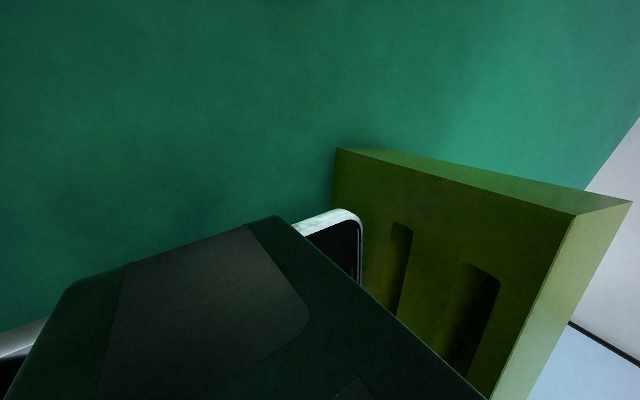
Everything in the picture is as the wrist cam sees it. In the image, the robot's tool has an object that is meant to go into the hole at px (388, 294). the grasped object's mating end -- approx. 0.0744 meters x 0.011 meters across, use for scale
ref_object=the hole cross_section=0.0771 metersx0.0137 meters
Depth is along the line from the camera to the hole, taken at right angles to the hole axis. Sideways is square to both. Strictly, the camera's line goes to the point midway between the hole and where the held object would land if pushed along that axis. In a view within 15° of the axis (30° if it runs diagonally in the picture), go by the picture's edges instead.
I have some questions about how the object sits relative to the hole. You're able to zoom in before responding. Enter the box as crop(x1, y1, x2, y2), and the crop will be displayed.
crop(170, 90, 480, 400)
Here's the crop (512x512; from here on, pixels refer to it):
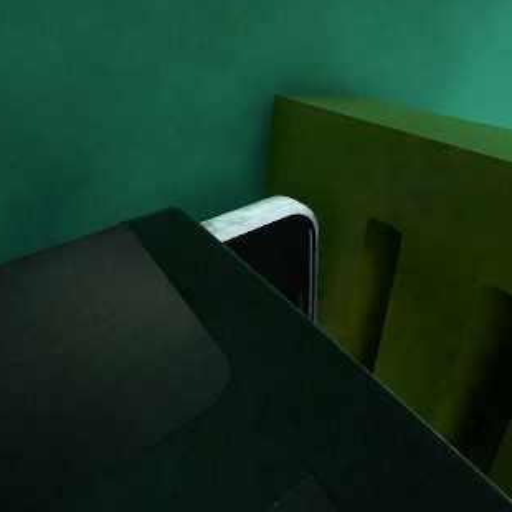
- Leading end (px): (309, 288)
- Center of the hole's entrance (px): (361, 338)
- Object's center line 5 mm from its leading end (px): (297, 294)
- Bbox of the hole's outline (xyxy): [330, 211, 404, 449]
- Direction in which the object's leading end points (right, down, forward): [0.83, -0.27, 0.48]
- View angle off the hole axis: 55 deg
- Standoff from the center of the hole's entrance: 5.7 mm
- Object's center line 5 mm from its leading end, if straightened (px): (296, 291)
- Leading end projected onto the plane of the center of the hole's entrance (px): (323, 285)
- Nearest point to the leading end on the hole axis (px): (346, 342)
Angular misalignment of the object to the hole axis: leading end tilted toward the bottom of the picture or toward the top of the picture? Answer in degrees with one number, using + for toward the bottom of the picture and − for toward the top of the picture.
-12
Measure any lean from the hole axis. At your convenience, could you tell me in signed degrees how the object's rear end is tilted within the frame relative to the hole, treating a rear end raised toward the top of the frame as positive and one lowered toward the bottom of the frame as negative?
-12°
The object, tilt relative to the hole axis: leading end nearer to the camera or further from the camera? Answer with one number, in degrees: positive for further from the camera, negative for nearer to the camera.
0
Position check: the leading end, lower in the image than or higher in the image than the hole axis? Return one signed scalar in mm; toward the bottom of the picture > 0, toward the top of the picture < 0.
-18.3
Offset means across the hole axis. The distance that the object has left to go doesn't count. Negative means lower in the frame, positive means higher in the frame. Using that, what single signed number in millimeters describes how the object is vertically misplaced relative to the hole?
+18.3 mm
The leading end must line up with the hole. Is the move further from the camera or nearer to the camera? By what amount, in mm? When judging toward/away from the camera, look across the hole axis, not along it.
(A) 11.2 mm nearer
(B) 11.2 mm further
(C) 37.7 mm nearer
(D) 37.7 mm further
A
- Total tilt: 12 deg
